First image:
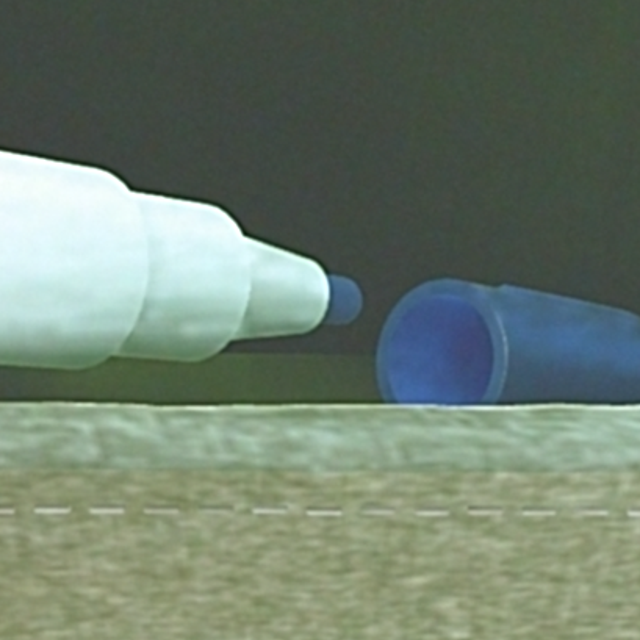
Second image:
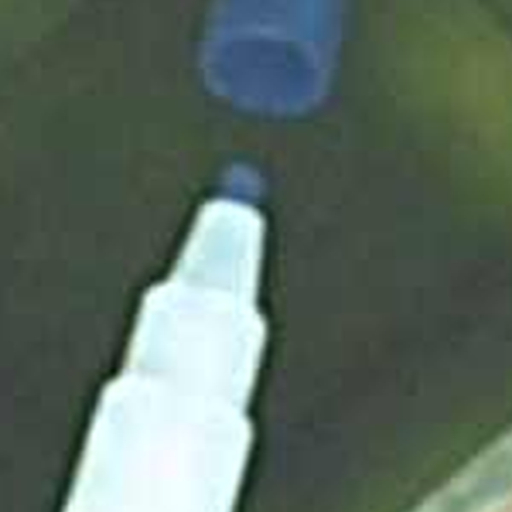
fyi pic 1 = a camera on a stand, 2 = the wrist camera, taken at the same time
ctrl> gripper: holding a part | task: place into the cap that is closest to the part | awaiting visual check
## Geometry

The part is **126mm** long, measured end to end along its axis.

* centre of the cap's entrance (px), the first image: [439, 359]
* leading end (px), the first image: [349, 302]
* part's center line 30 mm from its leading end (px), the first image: [71, 267]
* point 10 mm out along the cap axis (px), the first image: [373, 351]
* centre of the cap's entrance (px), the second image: [263, 72]
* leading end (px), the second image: [244, 173]
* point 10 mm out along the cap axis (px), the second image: [247, 138]
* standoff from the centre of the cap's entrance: 18.7 mm
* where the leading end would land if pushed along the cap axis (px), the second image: [275, 44]
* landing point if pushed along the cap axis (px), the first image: [476, 321]

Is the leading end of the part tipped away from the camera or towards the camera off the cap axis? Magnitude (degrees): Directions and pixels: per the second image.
towards, 2°

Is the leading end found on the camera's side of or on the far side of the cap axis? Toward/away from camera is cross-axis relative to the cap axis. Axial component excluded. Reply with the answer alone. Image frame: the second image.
camera's side

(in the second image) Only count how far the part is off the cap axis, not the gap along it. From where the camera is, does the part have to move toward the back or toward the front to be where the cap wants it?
back

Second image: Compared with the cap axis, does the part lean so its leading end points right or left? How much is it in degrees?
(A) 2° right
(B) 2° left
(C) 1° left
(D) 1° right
A

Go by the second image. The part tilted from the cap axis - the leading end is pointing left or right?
right

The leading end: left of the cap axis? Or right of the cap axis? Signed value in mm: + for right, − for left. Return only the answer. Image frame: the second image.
0.6
